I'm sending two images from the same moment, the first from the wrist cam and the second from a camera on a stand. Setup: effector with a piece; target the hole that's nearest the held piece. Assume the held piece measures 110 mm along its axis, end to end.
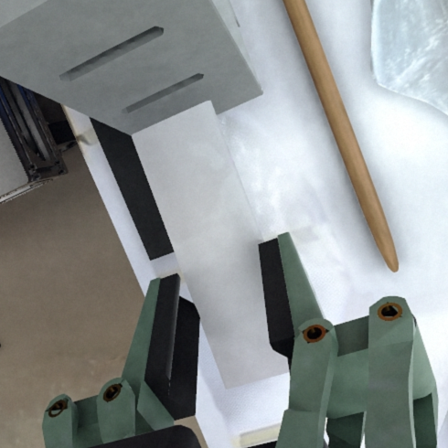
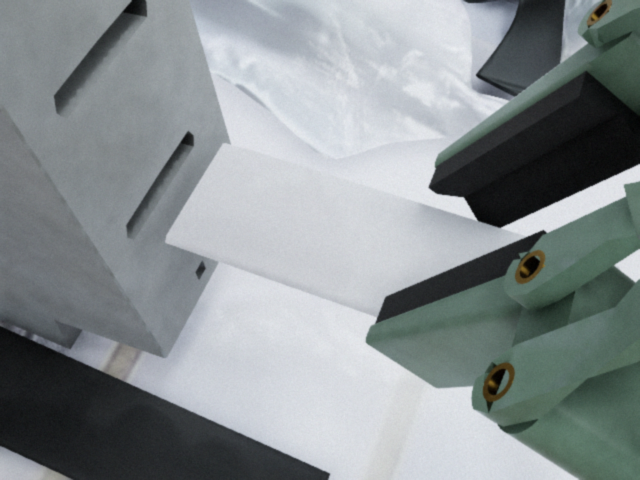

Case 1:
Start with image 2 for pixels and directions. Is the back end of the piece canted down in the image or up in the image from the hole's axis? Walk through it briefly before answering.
Leading end at (196, 190)
50 mm back along its center line: (370, 247)
If it were straight, that would be at (371, 237)
The difference has a component of 10.7 px down in the image
At about 3.94 px/mm, that's 10.7 / 3.94 = 2.7 mm
Its back end leans asin(2.7 / 50) = 3° that way, so its leading end points up in the image
=> down
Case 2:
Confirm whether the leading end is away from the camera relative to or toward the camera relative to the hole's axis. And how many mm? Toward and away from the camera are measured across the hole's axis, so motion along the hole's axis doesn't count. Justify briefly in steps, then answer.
Image 2: leading end at (196, 190), hole at (161, 183)
Image 1: leading end at (169, 118), hole at (161, 94)
Let g be the gap along the axis, d the offset away from image 2's camera, and s the offset downward in image 2
s ≈ -0.6 mm
In image 2 it looks 9.4 mm out along the axis: 0.87 g + 0.5 d = 9.4
In image 1 it looks -0.1 mm across the axis (right is positive): 0.72 d - 0.69 s = -0.1
Solving: g = 11.2 mm, d = -0.7 mm
=> 0.7 mm toward
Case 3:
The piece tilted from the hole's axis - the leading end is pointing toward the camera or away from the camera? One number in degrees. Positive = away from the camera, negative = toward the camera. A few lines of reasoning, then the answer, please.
Leading end at (196, 190)
50 mm back along its center line: (370, 247)
If it were straight, that would be at (371, 237)
The difference has a component of 2.9 px away from the camera
At about 0.81 px/mm, that's 2.9 / 0.81 = 3.6 mm
Its back end leans asin(3.6 / 50) = 4° that way, so its leading end points toward the camera
=> -4
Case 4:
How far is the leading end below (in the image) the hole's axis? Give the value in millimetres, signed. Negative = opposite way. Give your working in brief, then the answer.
Leading end at (196, 190), hole at (161, 183)
Gap along the axis ≈ 11.1 mm
Pushed straight in, it lands at (161, 181)
Its miss has a component of 2.0 px up in the image
Scale that way ≈ 3.62 px/mm
Offset = 2.0 / 3.62 = 0.6 mm
=> -0.6
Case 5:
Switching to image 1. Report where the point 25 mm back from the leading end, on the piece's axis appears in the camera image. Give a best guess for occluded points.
(191, 176)
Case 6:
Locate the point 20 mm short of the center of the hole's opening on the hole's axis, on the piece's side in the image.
(177, 139)
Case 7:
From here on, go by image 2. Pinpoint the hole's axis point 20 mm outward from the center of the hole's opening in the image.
(226, 200)
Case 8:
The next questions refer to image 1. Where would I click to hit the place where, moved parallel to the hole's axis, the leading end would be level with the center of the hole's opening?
(161, 93)
